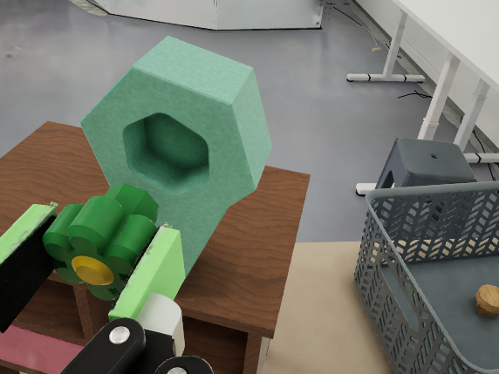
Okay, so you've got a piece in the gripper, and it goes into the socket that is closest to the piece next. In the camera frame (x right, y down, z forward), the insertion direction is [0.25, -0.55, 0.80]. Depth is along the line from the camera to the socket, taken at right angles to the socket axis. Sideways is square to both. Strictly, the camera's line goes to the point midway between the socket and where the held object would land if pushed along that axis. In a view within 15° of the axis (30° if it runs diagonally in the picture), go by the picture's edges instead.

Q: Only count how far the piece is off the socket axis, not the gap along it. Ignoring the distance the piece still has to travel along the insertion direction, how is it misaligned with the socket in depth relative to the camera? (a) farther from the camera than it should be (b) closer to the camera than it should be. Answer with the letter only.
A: a

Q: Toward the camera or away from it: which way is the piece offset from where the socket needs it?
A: Away

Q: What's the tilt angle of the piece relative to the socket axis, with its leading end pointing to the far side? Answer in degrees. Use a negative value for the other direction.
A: -5

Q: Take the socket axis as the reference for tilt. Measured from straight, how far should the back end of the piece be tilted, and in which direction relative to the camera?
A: 5°, toward the camera

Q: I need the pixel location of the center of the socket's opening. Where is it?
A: x=166, y=156

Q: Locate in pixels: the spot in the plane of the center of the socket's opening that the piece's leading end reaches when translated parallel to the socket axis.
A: x=165, y=159

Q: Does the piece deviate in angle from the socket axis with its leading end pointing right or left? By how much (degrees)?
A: left, 3°

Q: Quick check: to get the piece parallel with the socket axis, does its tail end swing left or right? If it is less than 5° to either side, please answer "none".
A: none

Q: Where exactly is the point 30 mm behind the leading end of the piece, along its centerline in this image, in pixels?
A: x=95, y=266

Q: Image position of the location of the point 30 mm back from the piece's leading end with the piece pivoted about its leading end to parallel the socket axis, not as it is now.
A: x=93, y=259
